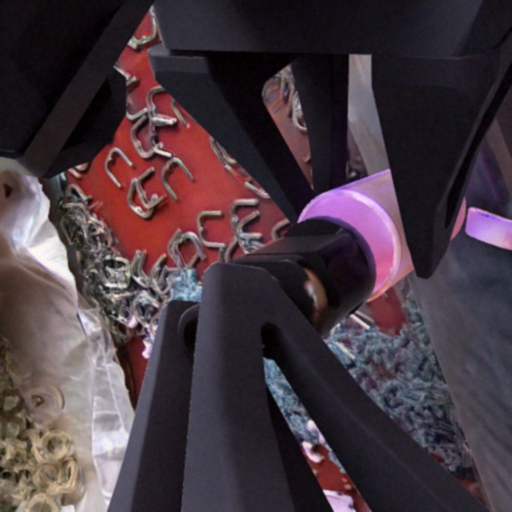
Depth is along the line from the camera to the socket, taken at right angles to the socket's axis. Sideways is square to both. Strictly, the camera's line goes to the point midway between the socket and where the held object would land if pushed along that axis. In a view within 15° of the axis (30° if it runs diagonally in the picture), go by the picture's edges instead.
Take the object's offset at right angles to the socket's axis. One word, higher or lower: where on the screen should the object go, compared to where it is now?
higher
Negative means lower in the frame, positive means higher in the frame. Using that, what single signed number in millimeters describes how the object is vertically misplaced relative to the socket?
-2.1 mm
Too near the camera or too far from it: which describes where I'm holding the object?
Too far from it.
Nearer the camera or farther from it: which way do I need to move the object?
Nearer the camera.
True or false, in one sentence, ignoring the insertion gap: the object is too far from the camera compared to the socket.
True, it is too far from the camera.
